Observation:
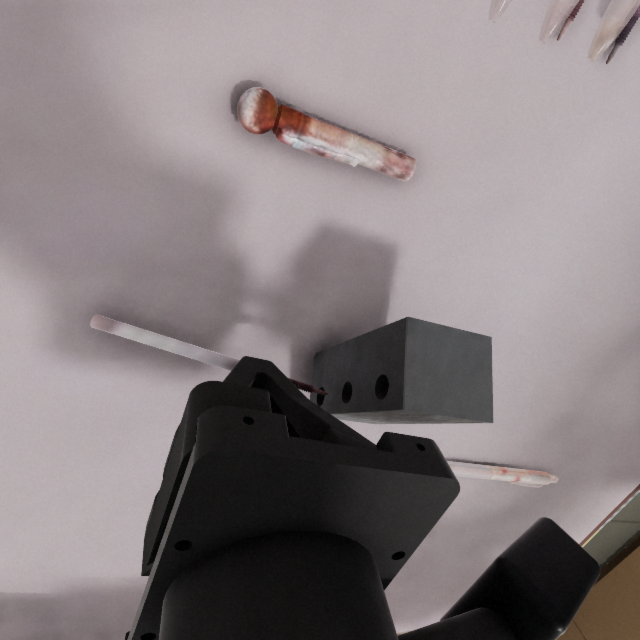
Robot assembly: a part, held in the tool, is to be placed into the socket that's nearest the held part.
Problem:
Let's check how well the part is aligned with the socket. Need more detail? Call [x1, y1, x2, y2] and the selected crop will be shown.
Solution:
[260, 340, 360, 440]
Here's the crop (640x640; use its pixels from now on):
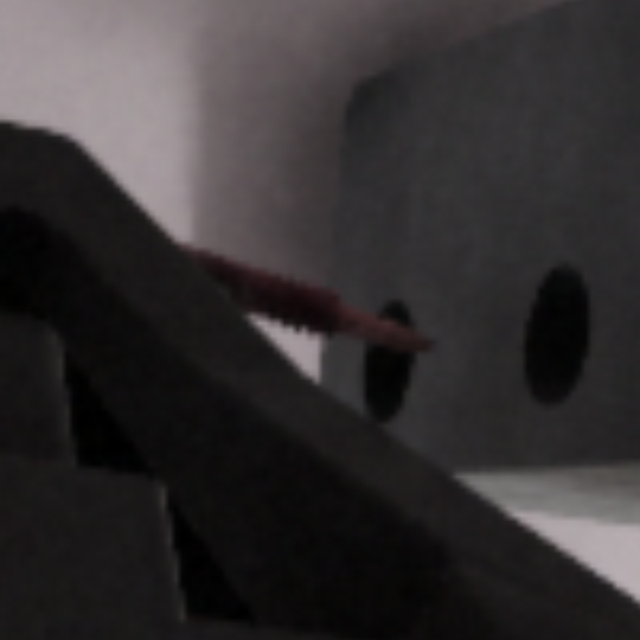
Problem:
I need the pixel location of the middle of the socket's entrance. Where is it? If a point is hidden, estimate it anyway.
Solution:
[556, 336]
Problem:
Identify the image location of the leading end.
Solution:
[433, 348]
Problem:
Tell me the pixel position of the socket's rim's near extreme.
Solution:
[589, 340]
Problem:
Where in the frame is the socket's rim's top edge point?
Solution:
[566, 264]
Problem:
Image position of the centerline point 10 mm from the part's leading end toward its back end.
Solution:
[309, 308]
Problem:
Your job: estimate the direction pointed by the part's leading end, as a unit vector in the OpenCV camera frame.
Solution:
[0.93, 0.32, 0.18]
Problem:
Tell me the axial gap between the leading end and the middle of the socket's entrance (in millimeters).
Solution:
7.1
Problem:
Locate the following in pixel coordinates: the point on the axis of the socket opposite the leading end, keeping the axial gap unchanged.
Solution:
[470, 322]
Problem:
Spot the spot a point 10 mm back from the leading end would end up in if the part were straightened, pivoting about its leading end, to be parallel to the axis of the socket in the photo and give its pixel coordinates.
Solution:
[311, 329]
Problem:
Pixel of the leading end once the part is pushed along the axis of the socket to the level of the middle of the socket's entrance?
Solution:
[518, 361]
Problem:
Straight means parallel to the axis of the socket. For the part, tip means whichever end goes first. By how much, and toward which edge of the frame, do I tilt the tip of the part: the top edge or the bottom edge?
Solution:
8° toward the top edge
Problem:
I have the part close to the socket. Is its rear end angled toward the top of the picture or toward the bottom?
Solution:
Top
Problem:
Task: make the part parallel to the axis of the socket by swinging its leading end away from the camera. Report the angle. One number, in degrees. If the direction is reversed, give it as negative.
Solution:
10
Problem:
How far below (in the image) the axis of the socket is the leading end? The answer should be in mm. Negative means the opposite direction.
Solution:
2.3
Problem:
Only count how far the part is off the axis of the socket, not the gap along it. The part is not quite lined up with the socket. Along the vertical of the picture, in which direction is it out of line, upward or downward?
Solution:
Downward
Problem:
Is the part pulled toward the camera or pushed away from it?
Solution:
pushed
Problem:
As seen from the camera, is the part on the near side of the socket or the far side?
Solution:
far
